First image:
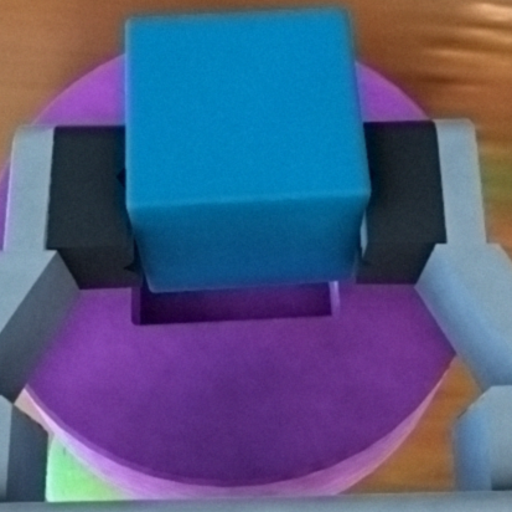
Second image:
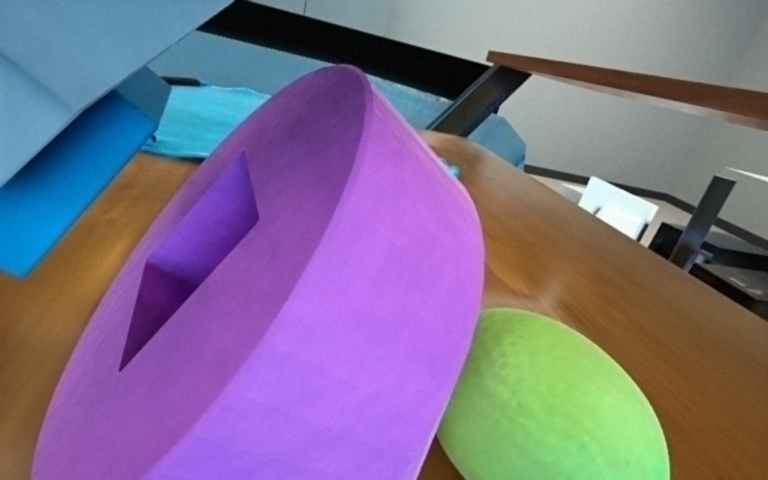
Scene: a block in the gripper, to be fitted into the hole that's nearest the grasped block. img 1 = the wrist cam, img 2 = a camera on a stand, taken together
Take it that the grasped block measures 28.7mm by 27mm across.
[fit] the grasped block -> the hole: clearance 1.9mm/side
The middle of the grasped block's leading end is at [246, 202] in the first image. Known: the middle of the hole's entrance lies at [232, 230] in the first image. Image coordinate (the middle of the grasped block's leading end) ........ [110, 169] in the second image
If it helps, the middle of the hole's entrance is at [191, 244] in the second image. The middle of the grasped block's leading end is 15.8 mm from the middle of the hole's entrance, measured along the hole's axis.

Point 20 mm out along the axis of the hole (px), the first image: [230, 171]
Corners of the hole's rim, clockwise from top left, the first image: [132, 151], [324, 143], [340, 315], [130, 325]
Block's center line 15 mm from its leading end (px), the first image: [244, 153]
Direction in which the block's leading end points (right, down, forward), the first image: [-0.02, 0.46, 0.89]
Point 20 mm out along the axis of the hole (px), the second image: [65, 171]
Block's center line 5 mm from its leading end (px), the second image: [76, 147]
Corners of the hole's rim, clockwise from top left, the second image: [244, 149], [260, 220], [117, 375], [146, 259]
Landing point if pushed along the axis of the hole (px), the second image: [202, 226]
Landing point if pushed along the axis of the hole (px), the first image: [247, 246]

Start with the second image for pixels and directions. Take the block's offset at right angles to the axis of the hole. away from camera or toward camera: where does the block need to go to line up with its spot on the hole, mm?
toward camera, 1 mm

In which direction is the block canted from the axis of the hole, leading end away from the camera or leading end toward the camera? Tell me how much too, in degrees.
Away, 1 deg

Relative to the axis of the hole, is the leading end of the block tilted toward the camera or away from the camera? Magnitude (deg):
Away, 1 deg

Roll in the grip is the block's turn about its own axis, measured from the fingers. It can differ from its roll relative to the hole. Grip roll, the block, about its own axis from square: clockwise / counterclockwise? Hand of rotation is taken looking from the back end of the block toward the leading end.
Counterclockwise

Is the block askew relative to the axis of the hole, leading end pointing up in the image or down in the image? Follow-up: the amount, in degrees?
Down, 1 deg

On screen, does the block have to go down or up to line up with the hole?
Down

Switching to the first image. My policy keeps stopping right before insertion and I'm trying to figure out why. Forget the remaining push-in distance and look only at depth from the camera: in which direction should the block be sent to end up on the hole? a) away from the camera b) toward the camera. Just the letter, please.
a
